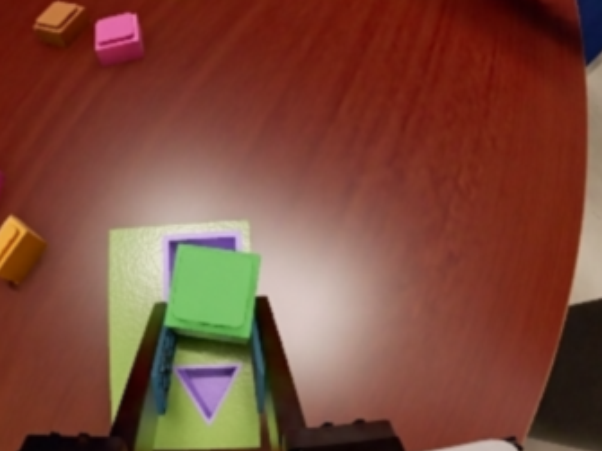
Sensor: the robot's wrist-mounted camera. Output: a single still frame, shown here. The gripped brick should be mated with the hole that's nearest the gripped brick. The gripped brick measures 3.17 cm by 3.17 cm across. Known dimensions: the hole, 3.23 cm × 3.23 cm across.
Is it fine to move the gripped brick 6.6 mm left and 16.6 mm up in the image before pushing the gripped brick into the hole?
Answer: No. Turn the gripped brick 11° counterclockwise, as seen from its back end. Then make that move, and push it straight in.
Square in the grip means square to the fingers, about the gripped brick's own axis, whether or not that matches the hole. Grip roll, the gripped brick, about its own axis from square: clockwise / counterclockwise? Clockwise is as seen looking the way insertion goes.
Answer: Clockwise
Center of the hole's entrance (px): [203, 270]
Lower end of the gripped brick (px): [217, 305]
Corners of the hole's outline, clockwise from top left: [168, 240], [235, 236], [239, 303], [170, 306]
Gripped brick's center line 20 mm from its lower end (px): [215, 297]
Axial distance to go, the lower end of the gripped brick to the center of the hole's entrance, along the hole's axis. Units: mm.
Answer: Unclear from nearly end-on: roughly 0 to 8 mm. A side view would help.
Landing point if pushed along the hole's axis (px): [217, 305]
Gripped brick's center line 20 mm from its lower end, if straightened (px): [215, 298]
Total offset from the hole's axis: 17.8 mm
